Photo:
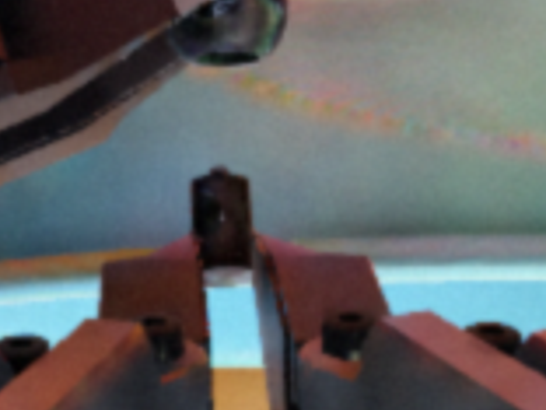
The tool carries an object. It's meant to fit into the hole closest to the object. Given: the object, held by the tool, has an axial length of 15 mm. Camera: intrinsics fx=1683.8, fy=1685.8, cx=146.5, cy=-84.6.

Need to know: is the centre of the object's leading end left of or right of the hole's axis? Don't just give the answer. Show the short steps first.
Leading end at (219, 169), hole at (227, 59)
Gap along the axis ≈ 15.6 mm
Pushed straight in, it lands at (215, 58)
Its miss has a component of 11.8 px left
Scale that way ≈ 7.09 px/mm
Offset = 11.8 / 7.09 = 1.7 mm
Final answer: Left

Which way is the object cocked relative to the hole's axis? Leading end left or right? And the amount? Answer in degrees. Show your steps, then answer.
Leading end at (219, 169)
10 mm back along its center line: (222, 239)
If it were straight, that would be at (221, 242)
The difference has a component of 1.2 px right
At about 7.36 px/mm, that's 1.2 / 7.36 = 0.2 mm
Its back end leans asin(0.2 / 10) = 1° that way, so its leading end points left
Final answer: Left, 1°

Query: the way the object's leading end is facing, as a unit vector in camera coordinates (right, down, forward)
[-0.03, -0.88, 0.48]

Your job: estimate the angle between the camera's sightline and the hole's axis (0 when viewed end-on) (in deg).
77°
